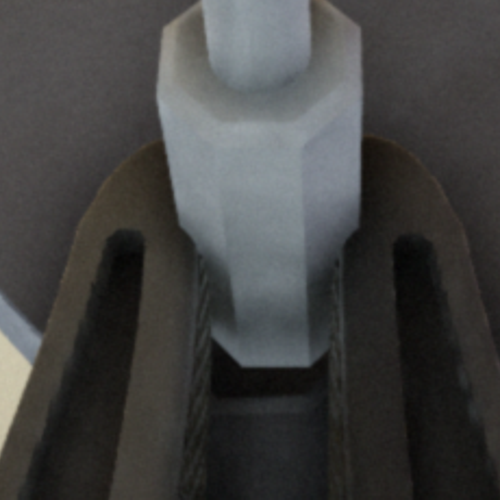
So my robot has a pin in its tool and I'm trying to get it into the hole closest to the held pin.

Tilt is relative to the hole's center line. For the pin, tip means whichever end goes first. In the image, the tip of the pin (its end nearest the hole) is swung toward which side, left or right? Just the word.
left
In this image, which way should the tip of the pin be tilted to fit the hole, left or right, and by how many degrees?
Right, 6 degrees
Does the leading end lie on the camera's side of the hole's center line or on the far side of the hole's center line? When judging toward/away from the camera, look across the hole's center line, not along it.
camera's side
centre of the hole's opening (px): (263, 297)
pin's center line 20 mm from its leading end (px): (267, 158)
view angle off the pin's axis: 26 degrees
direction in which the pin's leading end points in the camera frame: [0.03, 0.63, 0.77]
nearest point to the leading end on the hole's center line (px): (253, 267)
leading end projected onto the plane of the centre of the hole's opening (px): (287, 327)
